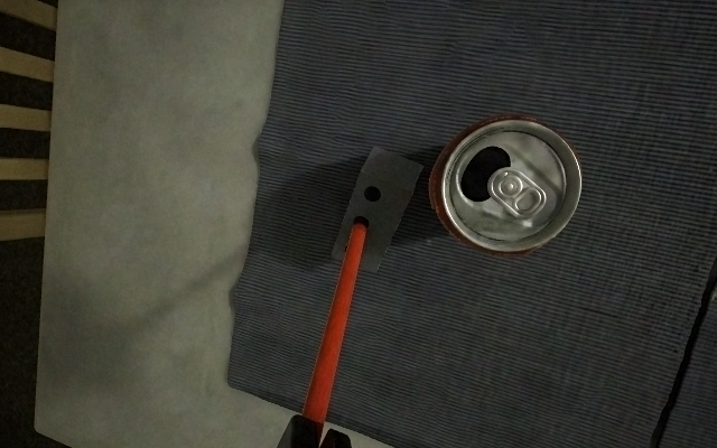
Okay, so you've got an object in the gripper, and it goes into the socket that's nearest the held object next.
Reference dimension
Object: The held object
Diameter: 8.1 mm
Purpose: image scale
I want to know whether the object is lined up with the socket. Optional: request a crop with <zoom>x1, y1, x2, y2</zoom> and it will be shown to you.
<zoom>270, 170, 390, 290</zoom>
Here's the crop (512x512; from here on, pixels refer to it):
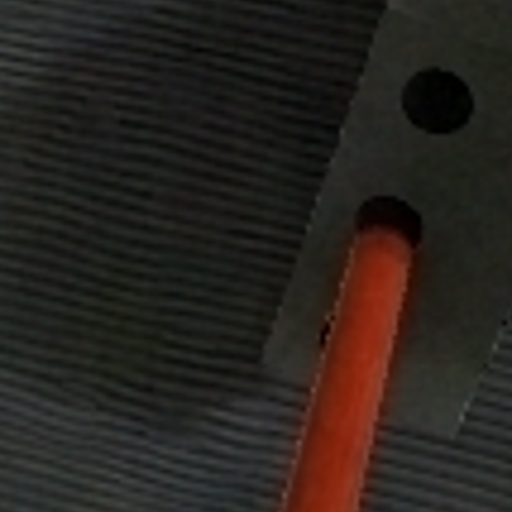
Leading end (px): (383, 247)
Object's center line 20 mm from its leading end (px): (360, 340)
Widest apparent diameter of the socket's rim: 70 px
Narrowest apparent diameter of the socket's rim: 57 px
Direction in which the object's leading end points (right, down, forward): [0.14, -0.57, 0.81]
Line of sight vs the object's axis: 37 deg
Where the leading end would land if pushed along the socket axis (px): (398, 211)
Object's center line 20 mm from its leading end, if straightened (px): (347, 333)

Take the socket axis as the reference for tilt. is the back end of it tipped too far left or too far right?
right

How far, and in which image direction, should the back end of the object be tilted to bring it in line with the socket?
5° to the left

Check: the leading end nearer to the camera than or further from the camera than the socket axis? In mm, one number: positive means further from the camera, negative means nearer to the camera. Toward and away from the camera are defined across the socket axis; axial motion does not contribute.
-2.8

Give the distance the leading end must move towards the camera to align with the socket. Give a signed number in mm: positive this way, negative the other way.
-2.8
